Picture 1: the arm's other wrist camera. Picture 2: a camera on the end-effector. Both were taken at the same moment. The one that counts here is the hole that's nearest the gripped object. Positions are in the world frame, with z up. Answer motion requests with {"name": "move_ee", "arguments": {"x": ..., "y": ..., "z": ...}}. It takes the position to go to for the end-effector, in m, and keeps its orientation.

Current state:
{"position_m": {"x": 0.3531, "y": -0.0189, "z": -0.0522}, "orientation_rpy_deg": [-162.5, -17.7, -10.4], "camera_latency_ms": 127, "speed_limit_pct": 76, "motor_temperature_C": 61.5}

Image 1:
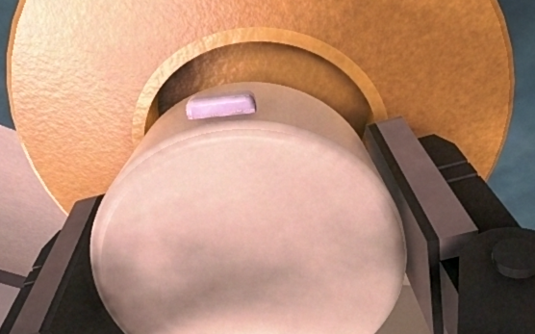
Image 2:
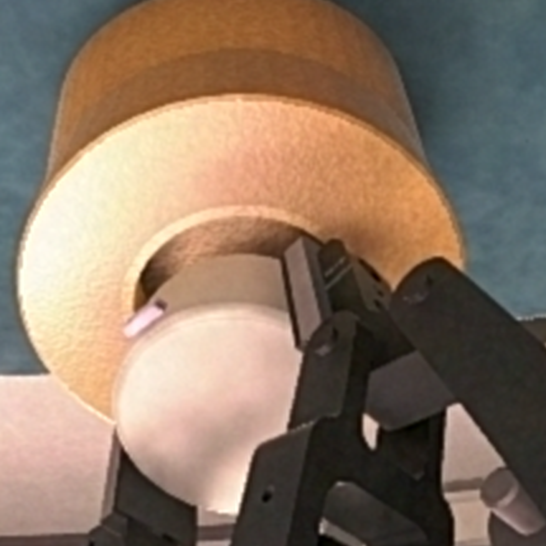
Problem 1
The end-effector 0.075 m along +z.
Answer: {"name": "move_ee", "arguments": {"x": 0.3531, "y": -0.0189, "z": 0.0228}}
